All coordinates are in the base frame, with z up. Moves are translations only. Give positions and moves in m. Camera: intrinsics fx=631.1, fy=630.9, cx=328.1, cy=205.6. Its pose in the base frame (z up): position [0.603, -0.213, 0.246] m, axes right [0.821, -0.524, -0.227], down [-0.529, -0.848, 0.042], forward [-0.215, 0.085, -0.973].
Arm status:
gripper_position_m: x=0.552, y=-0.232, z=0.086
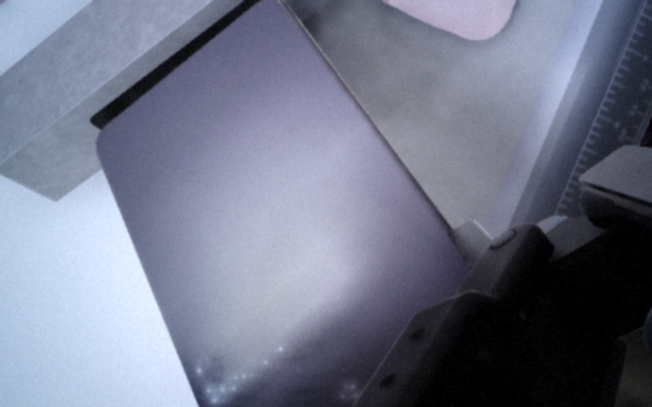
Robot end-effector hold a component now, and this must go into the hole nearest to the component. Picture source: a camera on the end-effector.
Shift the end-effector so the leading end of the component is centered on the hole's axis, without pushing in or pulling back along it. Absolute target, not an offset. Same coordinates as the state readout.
x=0.551, y=-0.234, z=0.083

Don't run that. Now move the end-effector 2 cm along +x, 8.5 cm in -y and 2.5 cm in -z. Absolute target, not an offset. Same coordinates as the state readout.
x=0.572, y=-0.317, z=0.061
